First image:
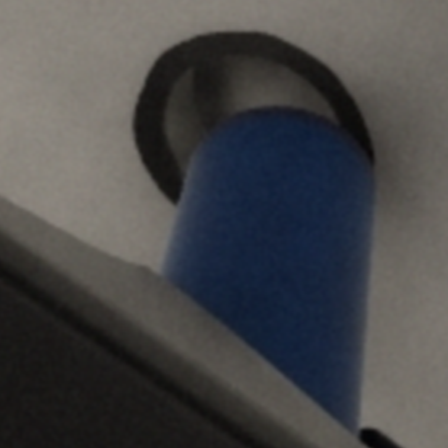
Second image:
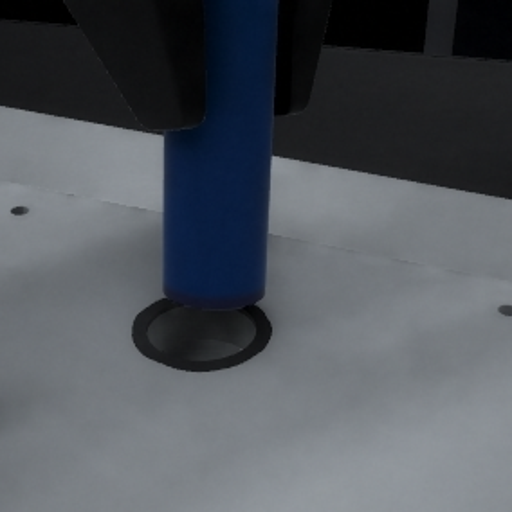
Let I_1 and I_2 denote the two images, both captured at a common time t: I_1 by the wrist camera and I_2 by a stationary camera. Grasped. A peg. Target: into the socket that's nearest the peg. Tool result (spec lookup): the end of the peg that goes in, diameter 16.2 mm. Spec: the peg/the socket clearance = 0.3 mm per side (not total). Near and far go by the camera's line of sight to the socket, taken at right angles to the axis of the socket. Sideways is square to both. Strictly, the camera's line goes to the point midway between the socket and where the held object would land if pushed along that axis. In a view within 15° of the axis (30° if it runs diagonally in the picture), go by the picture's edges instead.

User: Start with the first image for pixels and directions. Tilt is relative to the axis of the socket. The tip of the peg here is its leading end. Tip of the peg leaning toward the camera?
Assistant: No
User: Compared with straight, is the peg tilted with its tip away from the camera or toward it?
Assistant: It's tilted with its tip away from the camera.
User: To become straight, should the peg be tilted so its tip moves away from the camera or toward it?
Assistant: It should be tilted so its tip moves toward the camera.
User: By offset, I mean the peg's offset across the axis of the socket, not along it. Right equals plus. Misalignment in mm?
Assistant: 4.2 mm
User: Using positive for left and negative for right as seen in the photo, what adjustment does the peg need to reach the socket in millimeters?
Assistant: +4.2 mm
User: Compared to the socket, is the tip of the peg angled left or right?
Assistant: Left.
